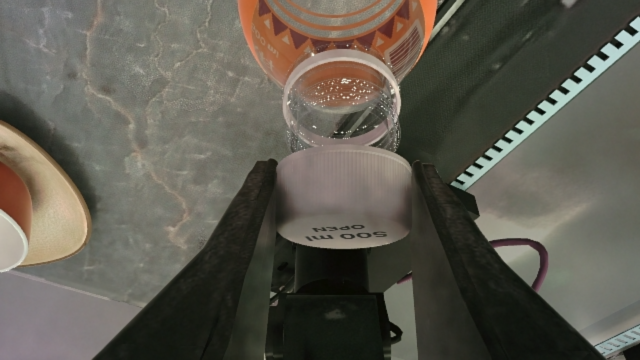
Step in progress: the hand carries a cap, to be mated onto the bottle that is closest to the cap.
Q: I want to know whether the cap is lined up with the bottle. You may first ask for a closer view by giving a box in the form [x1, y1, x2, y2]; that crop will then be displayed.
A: [220, 10, 460, 250]
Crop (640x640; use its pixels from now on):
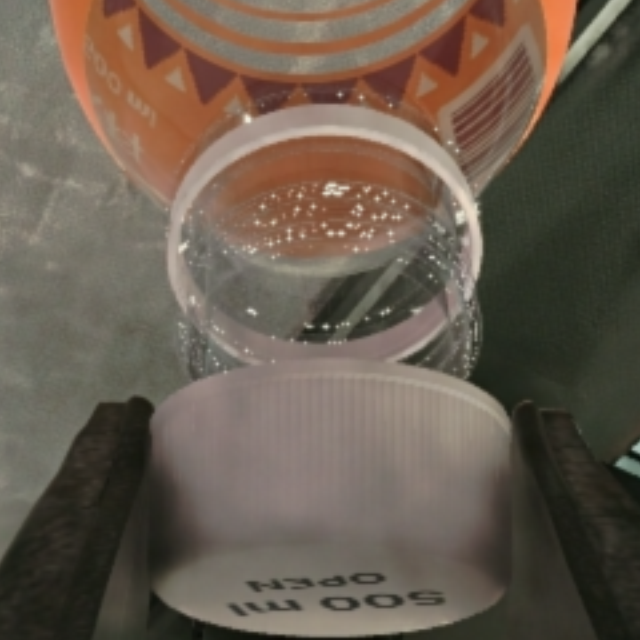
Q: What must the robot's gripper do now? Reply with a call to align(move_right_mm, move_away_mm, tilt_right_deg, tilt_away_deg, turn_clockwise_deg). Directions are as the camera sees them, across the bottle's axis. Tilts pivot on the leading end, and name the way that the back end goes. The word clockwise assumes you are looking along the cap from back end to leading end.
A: align(-0.1, -1.6, 2, -22, 0)
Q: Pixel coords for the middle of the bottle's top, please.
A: (324, 355)
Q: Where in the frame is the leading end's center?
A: (328, 434)
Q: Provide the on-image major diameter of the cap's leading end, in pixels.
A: 361 px
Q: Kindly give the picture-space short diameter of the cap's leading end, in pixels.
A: 139 px
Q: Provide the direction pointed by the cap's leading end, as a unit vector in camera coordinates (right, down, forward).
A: [0.01, -0.93, 0.37]
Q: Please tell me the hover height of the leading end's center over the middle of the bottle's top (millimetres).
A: 8.2 mm
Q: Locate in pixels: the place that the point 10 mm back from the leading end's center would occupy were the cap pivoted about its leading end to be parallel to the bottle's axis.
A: (332, 524)
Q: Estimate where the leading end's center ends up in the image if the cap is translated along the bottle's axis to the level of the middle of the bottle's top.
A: (325, 369)
